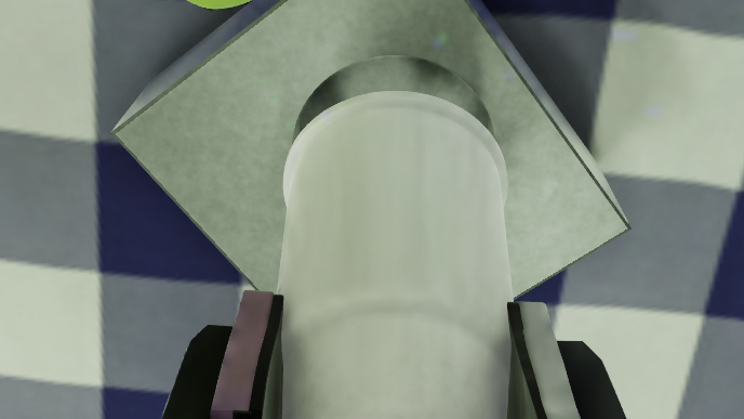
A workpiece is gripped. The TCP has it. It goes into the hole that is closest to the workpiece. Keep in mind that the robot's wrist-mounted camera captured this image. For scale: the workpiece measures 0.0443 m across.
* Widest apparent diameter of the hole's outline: 204 px
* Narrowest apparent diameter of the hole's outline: 188 px
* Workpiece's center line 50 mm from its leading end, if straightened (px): [396, 322]
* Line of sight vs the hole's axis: 23 degrees

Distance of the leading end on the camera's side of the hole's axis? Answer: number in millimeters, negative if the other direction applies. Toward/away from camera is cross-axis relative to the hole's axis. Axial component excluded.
2.2

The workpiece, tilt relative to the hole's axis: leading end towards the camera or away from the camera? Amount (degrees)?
Towards, 14 degrees

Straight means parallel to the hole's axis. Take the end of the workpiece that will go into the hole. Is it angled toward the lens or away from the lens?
Toward the lens
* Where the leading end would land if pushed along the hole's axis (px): [394, 144]
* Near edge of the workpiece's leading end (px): [393, 89]
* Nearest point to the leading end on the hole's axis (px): [393, 194]

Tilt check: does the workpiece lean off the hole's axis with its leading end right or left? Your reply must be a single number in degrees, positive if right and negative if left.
1
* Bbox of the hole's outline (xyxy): [291, 55, 495, 243]
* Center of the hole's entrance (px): [393, 154]
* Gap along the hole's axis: 20.9 mm
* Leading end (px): [394, 184]
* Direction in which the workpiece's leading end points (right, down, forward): [0.03, -0.62, 0.79]
